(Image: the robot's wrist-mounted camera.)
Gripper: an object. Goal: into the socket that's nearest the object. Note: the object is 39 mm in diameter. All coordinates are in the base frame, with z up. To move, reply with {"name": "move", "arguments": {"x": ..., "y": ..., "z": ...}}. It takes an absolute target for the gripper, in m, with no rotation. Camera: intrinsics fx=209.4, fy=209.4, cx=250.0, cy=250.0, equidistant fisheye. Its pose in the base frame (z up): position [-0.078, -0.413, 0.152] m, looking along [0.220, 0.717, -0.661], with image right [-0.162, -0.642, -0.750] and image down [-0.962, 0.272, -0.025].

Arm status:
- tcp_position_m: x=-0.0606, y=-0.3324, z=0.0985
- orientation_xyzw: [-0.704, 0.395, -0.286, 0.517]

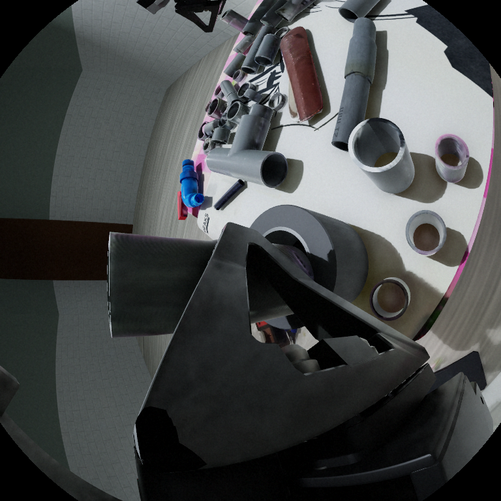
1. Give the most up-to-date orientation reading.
[-0.704, 0.395, -0.286, 0.517]
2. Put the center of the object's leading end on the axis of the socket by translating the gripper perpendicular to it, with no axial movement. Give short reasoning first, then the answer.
Now at x=-0.0606, y=-0.3324, z=0.0985
Move by x=0.0085, y=0.0060, z=0.0000
x: -0.0606 + 0.0085 = -0.0521
y: -0.3324 + 0.0060 = -0.3264
z: 0.0985 + 0.0000 = 0.0985
Final answer: {"name": "move", "arguments": {"x": -0.0521, "y": -0.3264, "z": 0.0985}}
